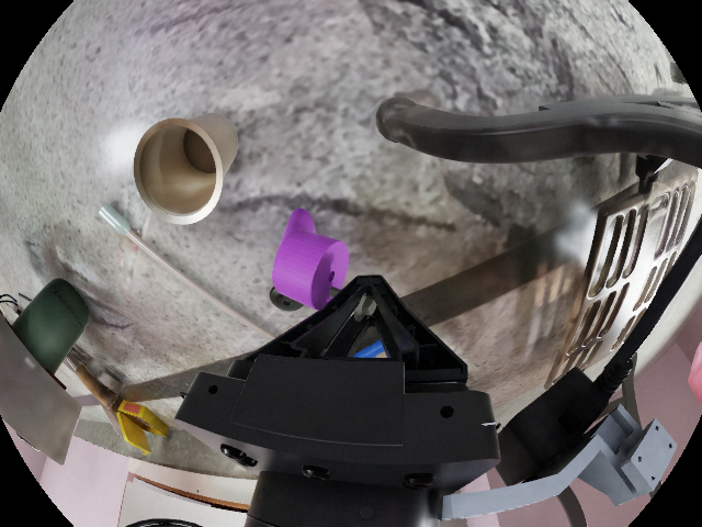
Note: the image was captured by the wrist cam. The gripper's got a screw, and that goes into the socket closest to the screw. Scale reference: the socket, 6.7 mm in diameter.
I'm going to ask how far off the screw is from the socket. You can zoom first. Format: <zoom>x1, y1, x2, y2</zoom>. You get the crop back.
<zoom>270, 240, 380, 350</zoom>
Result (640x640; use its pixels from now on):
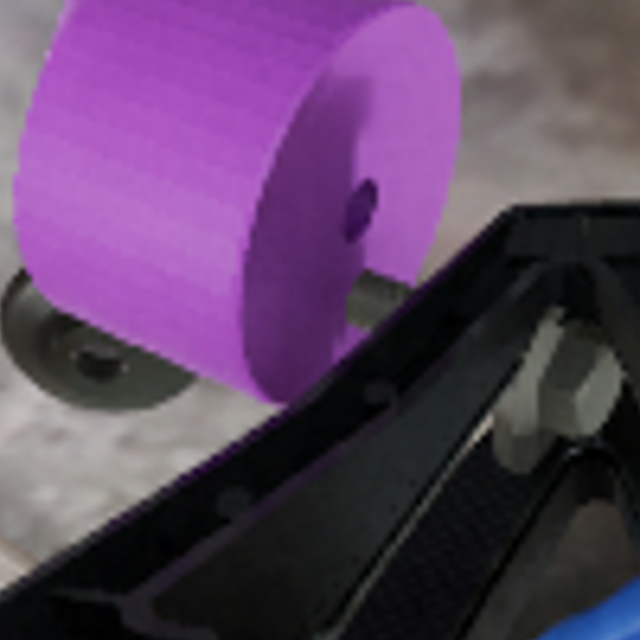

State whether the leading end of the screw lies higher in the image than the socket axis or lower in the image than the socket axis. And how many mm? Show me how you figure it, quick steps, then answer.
Leading end at (355, 294), socket at (360, 210)
Gap along the axis ≈ 2.8 mm
Pushed straight in, it lands at (330, 285)
Its miss has a component of 80.5 px toward the bottom of the picture
Scale that way ≈ 10.31 px/mm
Offset = 80.5 / 10.31 = 7.8 mm
Final answer: lower, 7.8 mm

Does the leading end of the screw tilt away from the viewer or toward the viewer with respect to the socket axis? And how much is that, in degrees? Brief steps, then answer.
If it were straight, the screw would be seen about 66° from end-on
It's seen about 61° from end-on
Its rear end leans 66 - 61 = 5° toward the viewer, so its leading end points away from the viewer
Final answer: away, 5°

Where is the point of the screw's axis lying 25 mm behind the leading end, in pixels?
(585, 383)

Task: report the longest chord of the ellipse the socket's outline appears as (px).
68 px

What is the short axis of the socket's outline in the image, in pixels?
28 px

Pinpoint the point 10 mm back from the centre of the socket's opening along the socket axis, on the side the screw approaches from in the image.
(450, 243)

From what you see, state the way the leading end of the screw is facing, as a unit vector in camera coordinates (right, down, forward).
[-0.85, -0.27, 0.45]

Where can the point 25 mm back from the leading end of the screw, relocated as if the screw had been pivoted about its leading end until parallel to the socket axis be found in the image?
(591, 386)

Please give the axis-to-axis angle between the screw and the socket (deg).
5°
